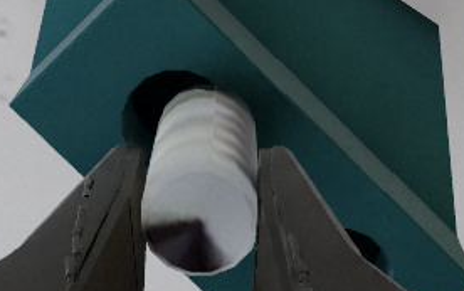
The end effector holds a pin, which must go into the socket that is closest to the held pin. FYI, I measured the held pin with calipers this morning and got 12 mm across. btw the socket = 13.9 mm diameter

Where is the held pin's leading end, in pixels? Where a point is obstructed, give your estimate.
(207, 129)
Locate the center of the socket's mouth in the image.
(176, 123)
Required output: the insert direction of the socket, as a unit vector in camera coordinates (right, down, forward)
[0.02, -0.14, 0.99]
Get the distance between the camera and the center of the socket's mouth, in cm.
17.8 cm
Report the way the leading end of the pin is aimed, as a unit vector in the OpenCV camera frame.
[0.01, -0.12, 0.99]
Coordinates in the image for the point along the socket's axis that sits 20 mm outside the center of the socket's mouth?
(168, 169)
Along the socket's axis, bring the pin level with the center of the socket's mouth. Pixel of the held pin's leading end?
(207, 126)
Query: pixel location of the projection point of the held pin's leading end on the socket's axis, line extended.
(176, 125)
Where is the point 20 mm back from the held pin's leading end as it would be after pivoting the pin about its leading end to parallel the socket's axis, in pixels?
(202, 176)
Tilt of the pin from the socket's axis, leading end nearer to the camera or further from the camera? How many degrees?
further, 1 degree
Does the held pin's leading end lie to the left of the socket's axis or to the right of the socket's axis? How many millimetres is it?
right, 3.9 mm
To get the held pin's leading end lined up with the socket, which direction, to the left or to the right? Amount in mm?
left, 3.9 mm
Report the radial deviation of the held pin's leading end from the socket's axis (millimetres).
3.9 mm
